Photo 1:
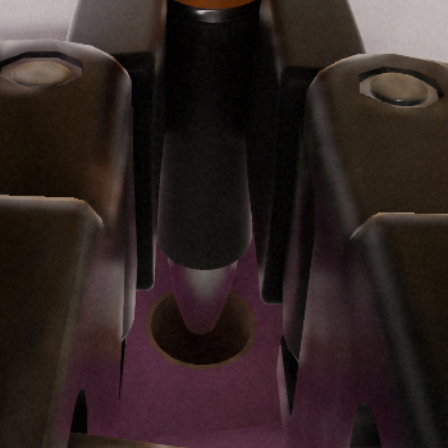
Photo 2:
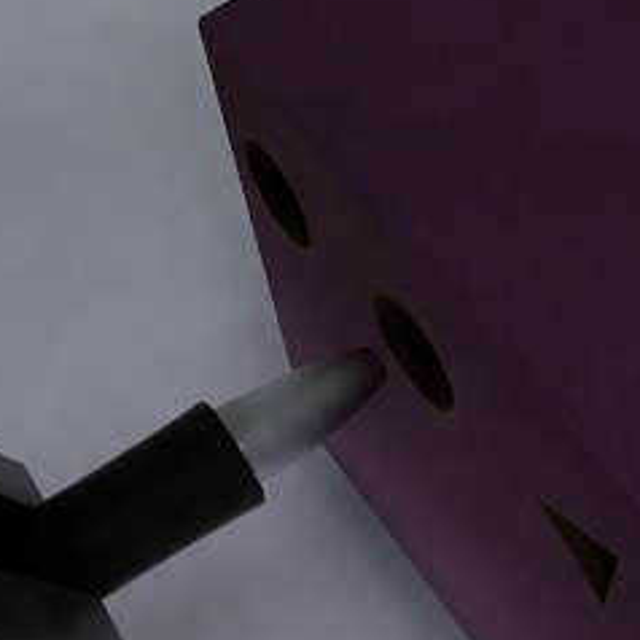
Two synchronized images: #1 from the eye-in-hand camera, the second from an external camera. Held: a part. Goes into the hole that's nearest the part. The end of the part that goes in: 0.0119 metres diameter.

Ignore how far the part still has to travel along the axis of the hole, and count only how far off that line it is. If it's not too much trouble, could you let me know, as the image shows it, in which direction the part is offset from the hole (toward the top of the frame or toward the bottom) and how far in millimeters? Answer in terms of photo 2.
Toward the top of the frame, 1.0 mm
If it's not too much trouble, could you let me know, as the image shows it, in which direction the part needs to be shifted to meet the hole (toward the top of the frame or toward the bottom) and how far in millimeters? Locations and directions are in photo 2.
Toward the bottom of the frame, 1.0 mm
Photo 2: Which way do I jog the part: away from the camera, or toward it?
away
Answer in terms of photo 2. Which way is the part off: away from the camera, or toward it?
toward
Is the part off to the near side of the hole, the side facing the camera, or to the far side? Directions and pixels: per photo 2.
near
